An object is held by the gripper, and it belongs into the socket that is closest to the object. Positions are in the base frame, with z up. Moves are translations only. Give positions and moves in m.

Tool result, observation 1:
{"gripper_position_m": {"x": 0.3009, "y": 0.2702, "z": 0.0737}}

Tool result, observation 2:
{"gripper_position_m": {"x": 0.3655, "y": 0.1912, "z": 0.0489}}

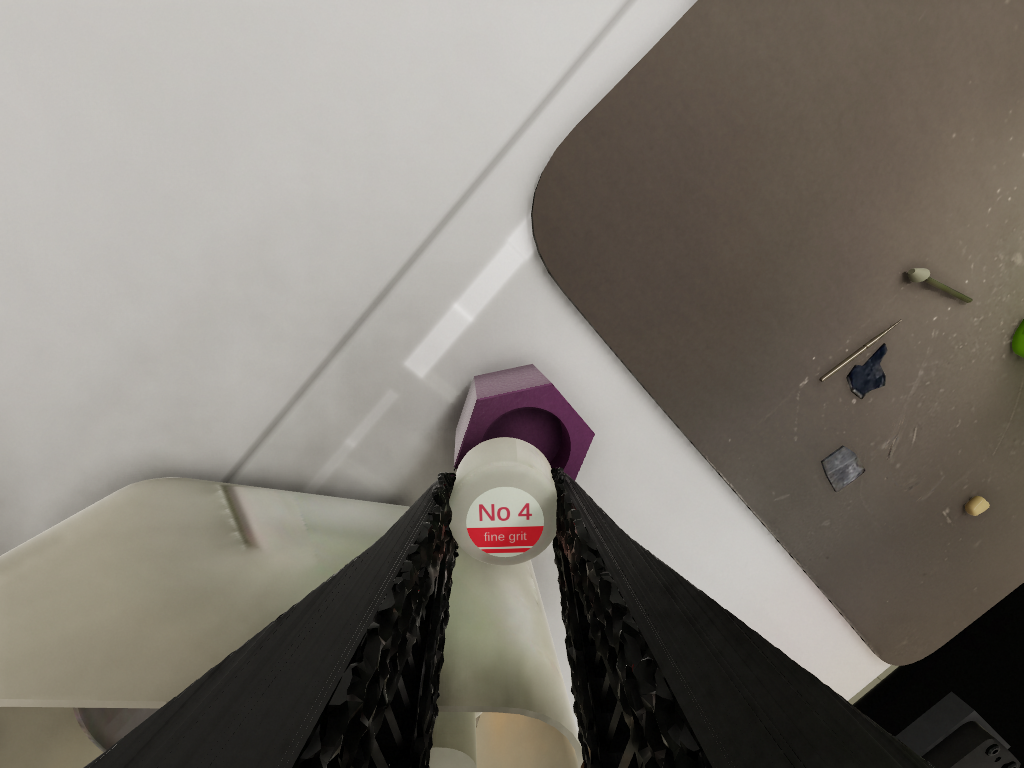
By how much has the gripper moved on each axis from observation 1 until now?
{"x": 0.0646, "y": -0.0790, "z": -0.0248}

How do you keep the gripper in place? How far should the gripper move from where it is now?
{"x": 0.0000, "y": 0.0000, "z": 0.0000}
